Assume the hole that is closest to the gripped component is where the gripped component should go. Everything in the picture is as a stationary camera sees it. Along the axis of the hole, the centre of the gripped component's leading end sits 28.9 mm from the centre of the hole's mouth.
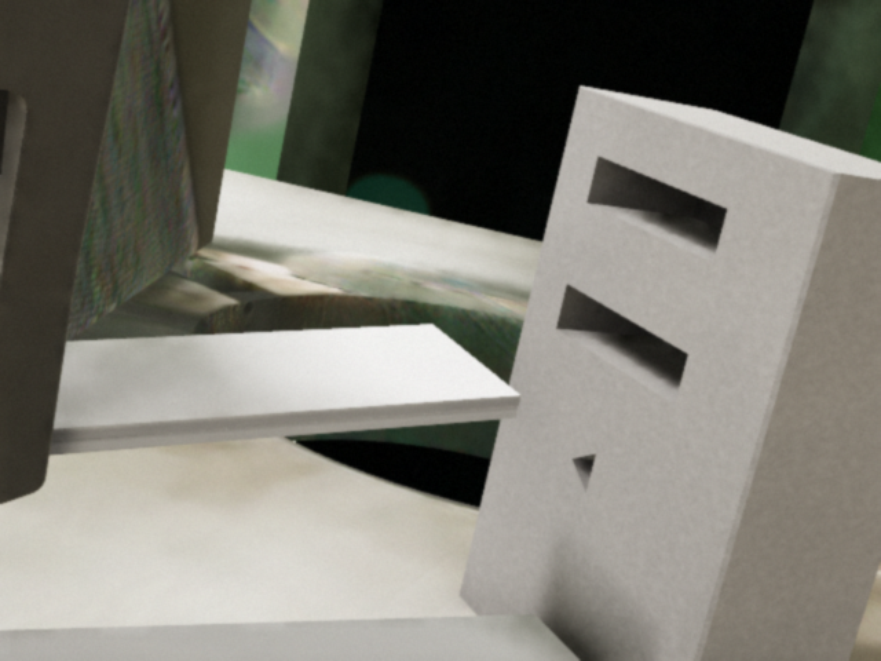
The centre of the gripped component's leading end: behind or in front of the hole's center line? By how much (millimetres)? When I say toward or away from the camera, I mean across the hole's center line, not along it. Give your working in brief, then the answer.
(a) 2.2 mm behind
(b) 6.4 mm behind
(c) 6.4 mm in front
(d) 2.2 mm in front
Leading end at (472, 368), hole at (617, 340)
Gap along the axis ≈ 28.9 mm
Pushed straight in, it lands at (607, 377)
Its miss has a component of 6.8 px away from the viewer
Scale that way ≈ 3.13 px/mm
Offset = 6.8 / 3.13 = 2.2 mm
=> a

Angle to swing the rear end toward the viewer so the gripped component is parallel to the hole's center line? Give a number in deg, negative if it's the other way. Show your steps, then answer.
If it were straight, the gripped component would be seen about 61° from end-on
It's seen about 64° from end-on
Its rear end leans 64 - 61 = 3° away from the viewer, so its leading end points toward the viewer
=> 3

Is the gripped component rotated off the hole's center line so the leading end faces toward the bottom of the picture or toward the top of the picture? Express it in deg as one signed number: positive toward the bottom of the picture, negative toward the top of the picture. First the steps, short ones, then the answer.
Leading end at (472, 368)
50 mm back along its center line: (193, 385)
If it were straight, that would be at (199, 350)
The difference has a component of 36.2 px toward the bottom of the picture
At about 6.25 px/mm, that's 36.2 / 6.25 = 5.8 mm
Its rear end leans asin(5.8 / 50) = 7° that way, so its leading end points toward the top of the picture
=> -7
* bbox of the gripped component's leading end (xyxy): [430, 324, 520, 417]
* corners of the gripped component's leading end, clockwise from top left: (432, 324), (520, 395), (517, 417), (430, 344)
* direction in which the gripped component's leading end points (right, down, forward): [0.91, -0.04, 0.42]
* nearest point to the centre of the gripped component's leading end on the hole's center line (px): (481, 329)
